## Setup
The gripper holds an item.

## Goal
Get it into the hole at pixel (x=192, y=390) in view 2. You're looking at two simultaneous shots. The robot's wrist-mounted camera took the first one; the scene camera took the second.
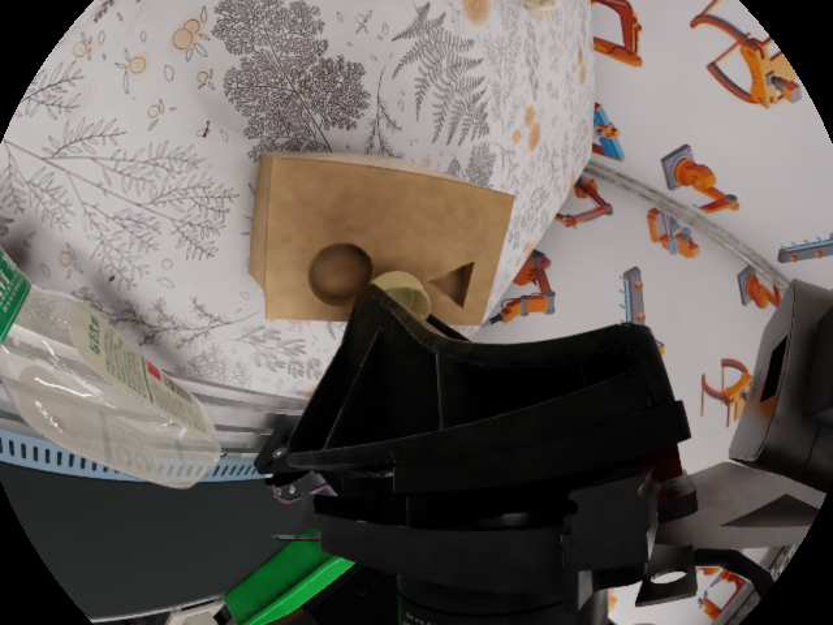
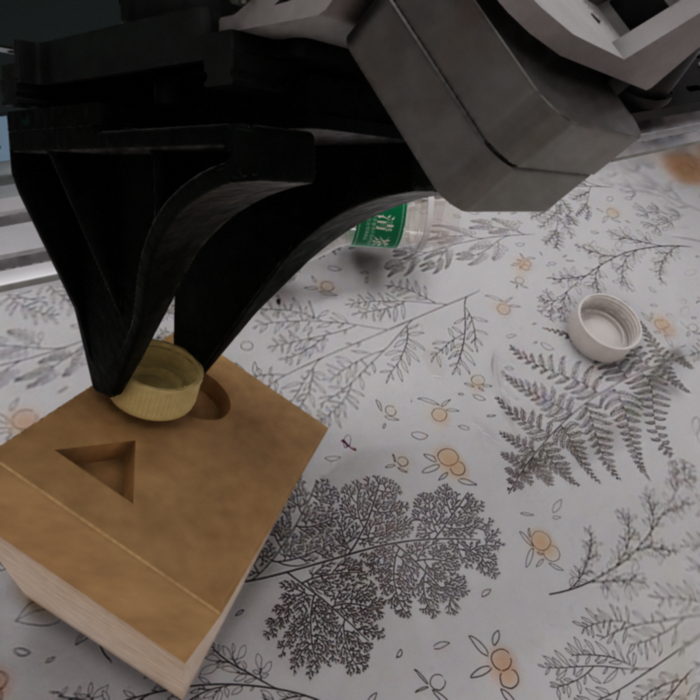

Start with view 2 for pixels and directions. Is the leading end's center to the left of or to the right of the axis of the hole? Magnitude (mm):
left, 12 mm
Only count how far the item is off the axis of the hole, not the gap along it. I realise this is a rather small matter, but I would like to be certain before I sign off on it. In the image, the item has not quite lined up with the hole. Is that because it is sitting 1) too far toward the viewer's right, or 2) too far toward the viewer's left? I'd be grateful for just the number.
2
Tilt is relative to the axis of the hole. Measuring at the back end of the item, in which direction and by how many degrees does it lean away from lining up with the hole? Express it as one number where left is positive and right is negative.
+12°
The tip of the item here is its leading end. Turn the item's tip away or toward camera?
toward
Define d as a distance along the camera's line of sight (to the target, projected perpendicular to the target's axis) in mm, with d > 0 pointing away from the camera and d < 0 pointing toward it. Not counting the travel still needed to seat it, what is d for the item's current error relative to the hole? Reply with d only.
-23
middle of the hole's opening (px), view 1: (341, 275)
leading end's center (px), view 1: (391, 296)
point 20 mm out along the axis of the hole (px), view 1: (343, 292)
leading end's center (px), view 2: (151, 395)
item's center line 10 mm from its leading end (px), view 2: (157, 372)
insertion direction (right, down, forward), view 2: [-0.52, 0.76, 0.39]
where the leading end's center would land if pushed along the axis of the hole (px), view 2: (145, 405)
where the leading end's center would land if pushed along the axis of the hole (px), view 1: (389, 292)
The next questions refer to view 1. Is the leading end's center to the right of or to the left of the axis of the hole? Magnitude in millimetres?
right, 20 mm
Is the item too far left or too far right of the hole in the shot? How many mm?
Right, 20 mm
